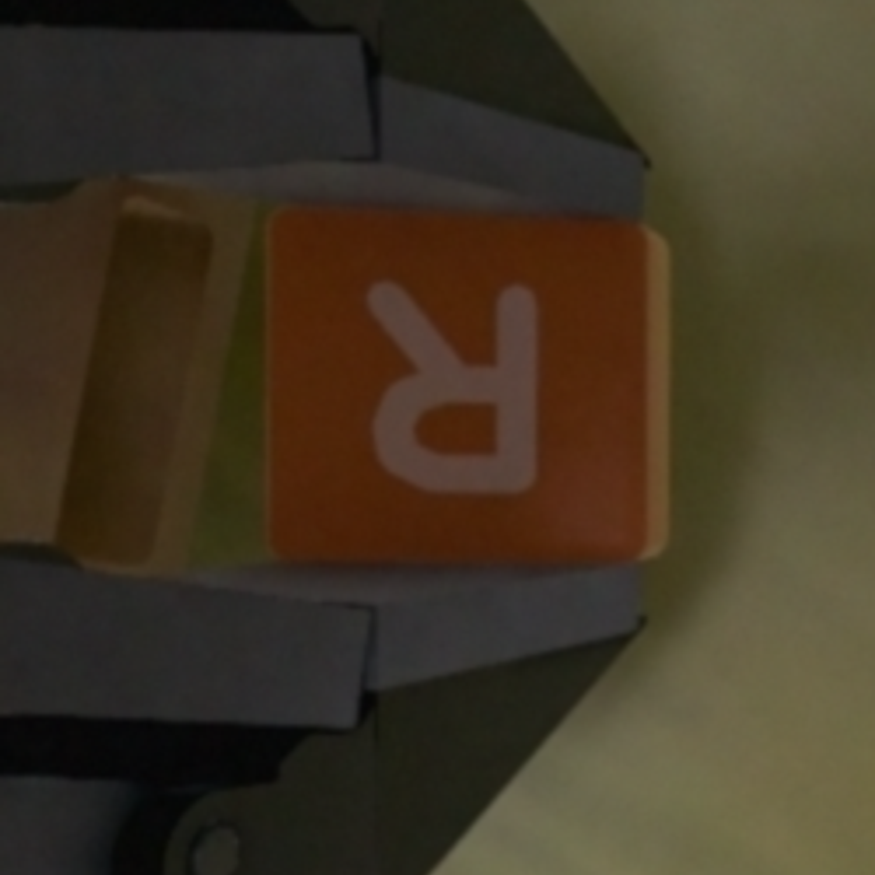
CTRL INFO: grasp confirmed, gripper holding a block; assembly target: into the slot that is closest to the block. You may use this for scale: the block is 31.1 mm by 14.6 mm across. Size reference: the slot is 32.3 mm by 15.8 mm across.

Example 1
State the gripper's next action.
Swing the block's back end 8.5 deg toward the bottom of the picture and 4.6 deg to the near side, pivoting on its leading end. Twist it 3.7 deg clockwise, as seen from its back end. Move the block 2.0 mm toward the bottom of the picture. Then push it straight in.
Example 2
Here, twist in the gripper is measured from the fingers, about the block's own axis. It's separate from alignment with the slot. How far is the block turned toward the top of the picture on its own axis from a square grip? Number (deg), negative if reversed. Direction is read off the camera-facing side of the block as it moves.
1.4
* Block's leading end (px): [290, 387]
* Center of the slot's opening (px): [137, 387]
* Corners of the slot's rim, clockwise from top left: [122, 190], [217, 226], [150, 568], [47, 567]
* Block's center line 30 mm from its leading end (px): [646, 393]
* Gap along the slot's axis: 12.8 mm
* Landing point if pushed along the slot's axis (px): [138, 364]
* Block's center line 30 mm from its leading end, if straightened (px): [636, 440]
